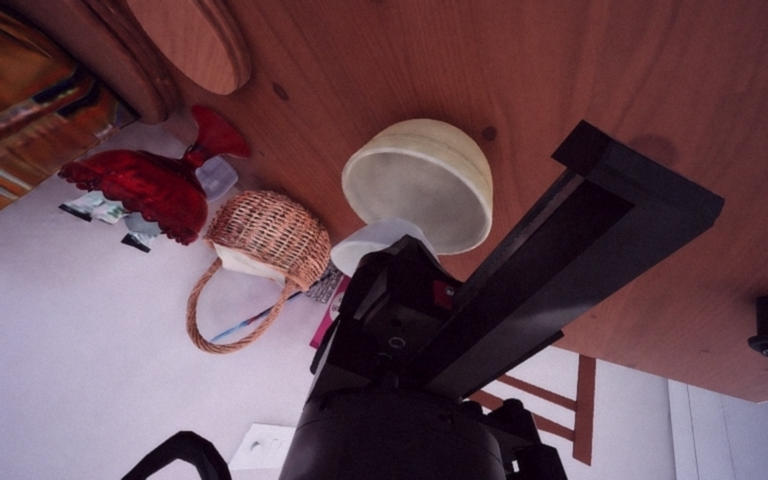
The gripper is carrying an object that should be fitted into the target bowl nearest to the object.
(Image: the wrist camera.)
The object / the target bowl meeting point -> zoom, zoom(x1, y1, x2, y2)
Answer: zoom(320, 60, 570, 310)
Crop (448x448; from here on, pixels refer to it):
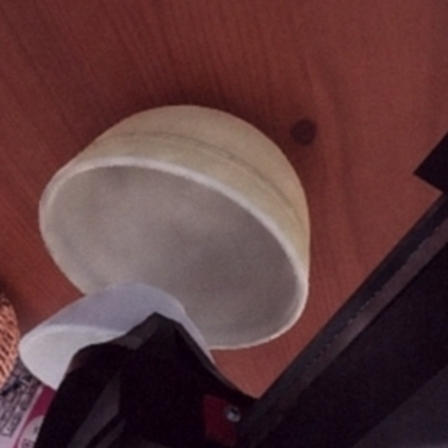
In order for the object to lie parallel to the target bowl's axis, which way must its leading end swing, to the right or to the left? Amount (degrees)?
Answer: 8 deg right
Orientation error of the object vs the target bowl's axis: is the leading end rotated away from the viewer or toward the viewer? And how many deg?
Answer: 3 deg away
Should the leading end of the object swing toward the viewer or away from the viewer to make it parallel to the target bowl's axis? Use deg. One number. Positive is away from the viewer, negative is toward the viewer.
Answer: -3
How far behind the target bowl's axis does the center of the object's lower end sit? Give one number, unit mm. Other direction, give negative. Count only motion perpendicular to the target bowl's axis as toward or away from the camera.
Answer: +18.1
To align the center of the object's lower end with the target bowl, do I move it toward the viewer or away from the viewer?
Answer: Toward
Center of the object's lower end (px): [142, 309]
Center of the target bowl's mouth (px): [160, 274]
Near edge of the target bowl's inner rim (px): [203, 184]
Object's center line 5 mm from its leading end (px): [139, 318]
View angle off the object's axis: 59 deg
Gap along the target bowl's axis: 9.1 mm
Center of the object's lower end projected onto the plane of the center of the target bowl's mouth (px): [149, 293]
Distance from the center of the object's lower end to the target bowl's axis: 18.1 mm
